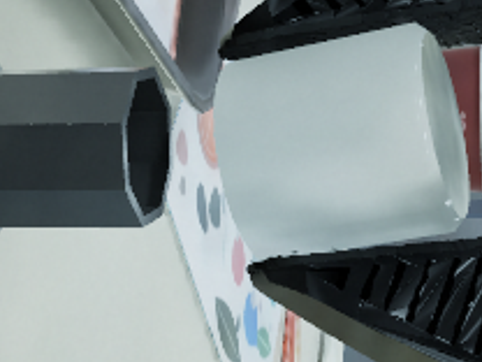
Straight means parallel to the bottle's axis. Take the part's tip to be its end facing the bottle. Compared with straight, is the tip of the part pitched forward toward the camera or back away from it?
The tip is pitched back away from the camera.

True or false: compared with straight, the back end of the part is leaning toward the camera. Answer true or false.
true

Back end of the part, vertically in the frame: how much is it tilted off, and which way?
10°, up

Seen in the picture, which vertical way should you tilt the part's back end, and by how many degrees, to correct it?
Down, 10°

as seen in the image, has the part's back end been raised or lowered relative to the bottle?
it's been raised.

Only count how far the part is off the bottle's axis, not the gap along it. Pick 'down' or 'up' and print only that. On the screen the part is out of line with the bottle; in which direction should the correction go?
up

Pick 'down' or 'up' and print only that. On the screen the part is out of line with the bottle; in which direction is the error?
down

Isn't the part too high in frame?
No

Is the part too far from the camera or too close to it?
Too far from the camera, by 6.0 mm.

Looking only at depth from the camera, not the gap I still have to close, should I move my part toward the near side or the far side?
Toward the near side.

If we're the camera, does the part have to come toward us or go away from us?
toward us
